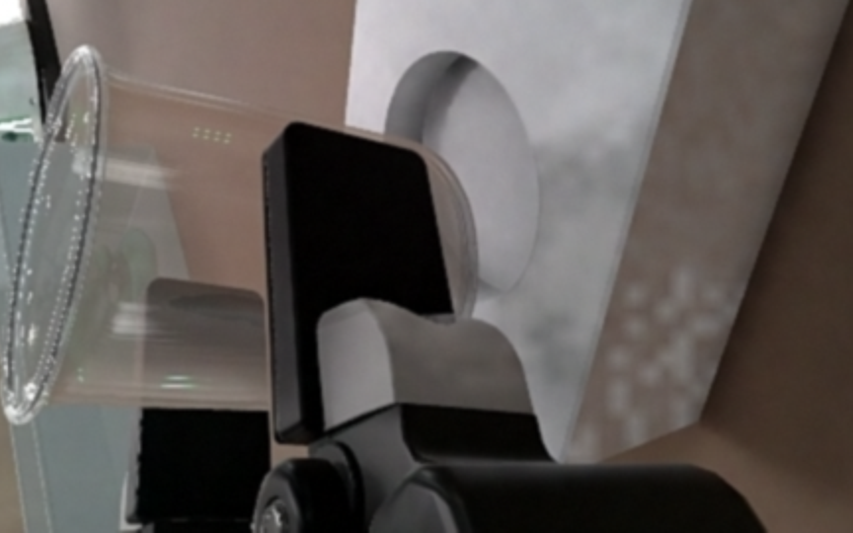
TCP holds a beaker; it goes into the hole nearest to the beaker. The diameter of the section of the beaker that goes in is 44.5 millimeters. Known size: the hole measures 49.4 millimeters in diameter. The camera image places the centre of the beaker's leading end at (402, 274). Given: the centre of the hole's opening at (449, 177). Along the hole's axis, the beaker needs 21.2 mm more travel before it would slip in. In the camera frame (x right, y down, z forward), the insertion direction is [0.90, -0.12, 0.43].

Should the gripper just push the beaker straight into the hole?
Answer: Not yet. Swing the beaker's rear end 16.9° toward the bottom of the picture and 5.1° away from the viewer, pivoting on its leading end. Shift the beaker 15 mm toward the top of the picture and 11 mm away from the viewer. Then guide it straight in.

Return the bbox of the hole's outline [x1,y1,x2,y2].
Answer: [382, 51, 537, 303]

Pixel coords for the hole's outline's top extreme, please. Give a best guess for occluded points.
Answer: (422, 56)

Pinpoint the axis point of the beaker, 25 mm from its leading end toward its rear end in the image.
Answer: (268, 256)

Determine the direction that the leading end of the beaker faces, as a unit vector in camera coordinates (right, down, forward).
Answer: [0.88, 0.19, 0.44]

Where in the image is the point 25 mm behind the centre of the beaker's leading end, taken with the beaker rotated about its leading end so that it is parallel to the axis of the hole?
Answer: (265, 306)

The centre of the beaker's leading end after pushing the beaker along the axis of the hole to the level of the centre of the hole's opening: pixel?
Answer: (501, 251)
